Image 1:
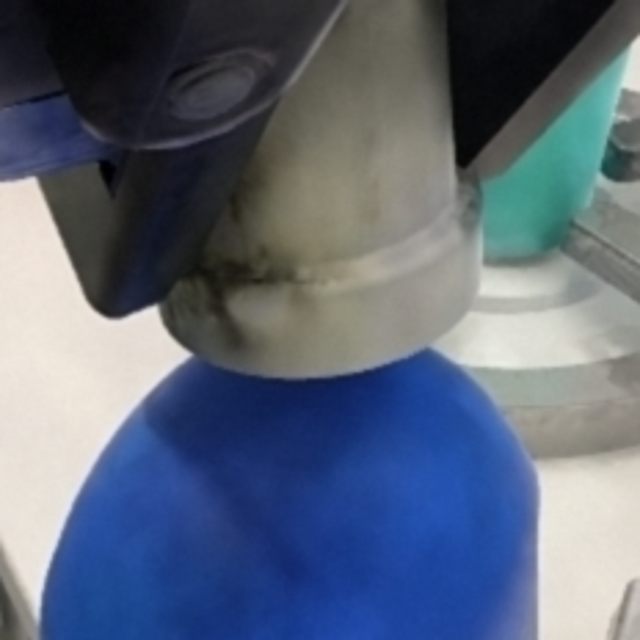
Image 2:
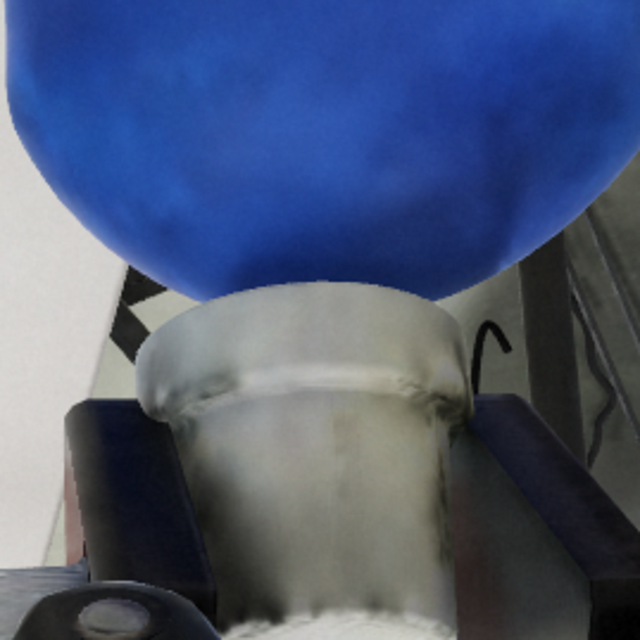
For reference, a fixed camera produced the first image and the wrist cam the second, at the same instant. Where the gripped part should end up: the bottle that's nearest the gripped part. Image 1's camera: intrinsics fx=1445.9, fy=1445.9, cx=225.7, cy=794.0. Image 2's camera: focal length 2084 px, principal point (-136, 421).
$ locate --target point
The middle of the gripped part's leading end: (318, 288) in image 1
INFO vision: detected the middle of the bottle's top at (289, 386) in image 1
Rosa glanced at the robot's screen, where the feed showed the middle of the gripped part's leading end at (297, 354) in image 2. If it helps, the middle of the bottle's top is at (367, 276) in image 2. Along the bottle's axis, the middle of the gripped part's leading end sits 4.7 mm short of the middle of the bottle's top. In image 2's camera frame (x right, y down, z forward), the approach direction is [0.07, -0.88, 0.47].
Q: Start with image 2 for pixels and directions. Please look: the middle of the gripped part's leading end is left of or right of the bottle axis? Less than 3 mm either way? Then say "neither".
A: Left
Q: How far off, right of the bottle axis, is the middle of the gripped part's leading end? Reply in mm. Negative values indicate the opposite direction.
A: -5.6
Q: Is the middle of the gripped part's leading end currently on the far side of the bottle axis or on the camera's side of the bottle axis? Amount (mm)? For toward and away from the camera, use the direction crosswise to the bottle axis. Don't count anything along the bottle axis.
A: Far side, 3.3 mm
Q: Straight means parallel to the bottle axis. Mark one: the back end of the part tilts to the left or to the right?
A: right
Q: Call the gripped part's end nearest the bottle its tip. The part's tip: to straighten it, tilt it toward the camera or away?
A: Away, by 5°.
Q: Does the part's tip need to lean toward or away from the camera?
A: It needs to lean away from the camera.
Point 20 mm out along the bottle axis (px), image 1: (291, 139)
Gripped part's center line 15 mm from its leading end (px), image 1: (303, 95)
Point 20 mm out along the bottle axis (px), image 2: (380, 507)
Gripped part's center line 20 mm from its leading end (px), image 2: (317, 595)
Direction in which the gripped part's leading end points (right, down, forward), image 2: [0.01, -0.91, 0.40]
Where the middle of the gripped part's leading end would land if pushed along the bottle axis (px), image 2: (295, 303)
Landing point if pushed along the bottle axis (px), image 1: (316, 340)
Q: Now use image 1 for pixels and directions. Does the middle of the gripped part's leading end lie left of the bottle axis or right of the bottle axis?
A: Right
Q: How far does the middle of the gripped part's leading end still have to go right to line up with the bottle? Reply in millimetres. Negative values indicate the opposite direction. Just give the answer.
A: -2.1
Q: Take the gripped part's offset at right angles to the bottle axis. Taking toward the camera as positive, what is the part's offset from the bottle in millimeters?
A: -6.2 mm
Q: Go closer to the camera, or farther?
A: Closer.
